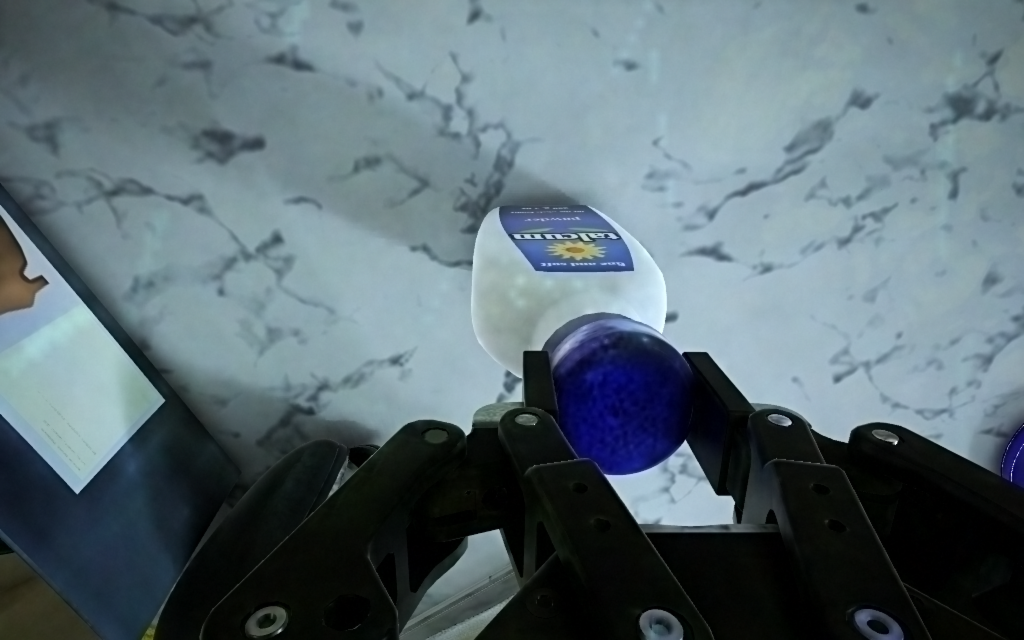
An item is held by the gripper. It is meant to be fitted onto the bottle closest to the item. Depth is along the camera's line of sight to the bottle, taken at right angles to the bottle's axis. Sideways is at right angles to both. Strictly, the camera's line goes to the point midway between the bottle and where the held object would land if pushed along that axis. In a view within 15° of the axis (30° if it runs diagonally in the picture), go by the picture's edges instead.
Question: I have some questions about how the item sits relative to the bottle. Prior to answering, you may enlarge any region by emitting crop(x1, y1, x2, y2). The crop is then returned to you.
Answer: crop(500, 250, 720, 470)
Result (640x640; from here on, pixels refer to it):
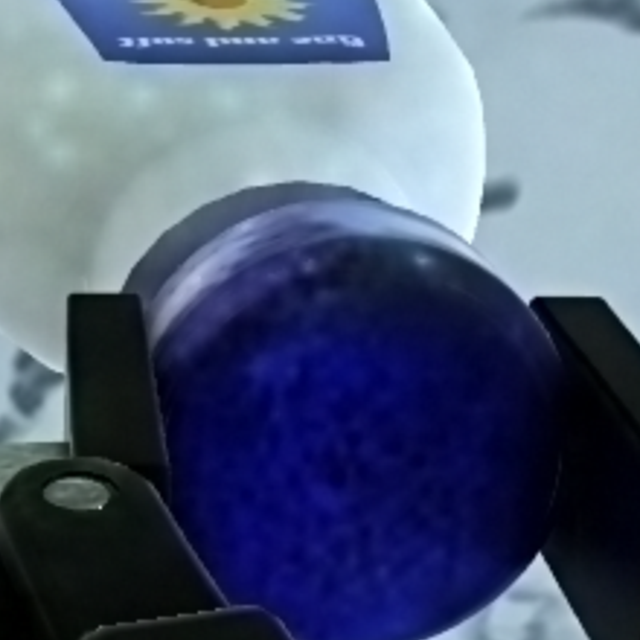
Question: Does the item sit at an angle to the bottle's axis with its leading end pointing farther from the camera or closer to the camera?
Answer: farther
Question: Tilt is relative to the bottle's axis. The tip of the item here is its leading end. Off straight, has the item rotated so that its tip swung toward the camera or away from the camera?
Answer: Away from the camera
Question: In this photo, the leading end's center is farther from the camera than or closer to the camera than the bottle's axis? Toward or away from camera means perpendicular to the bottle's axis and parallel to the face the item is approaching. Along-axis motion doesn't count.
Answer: farther
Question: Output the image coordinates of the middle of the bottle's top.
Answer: (283, 350)
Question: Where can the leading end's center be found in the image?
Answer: (326, 397)
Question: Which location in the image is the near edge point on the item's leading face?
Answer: (242, 216)
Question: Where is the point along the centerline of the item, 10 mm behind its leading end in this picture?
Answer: (346, 437)
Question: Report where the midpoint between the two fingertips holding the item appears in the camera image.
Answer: (324, 379)
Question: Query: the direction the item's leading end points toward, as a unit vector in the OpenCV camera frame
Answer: [-0.02, -0.26, 0.97]
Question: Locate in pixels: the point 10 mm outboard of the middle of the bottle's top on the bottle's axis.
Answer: (305, 398)
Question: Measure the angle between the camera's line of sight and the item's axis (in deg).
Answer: 23.5
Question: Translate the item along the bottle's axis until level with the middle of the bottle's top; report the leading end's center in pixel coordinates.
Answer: (309, 361)
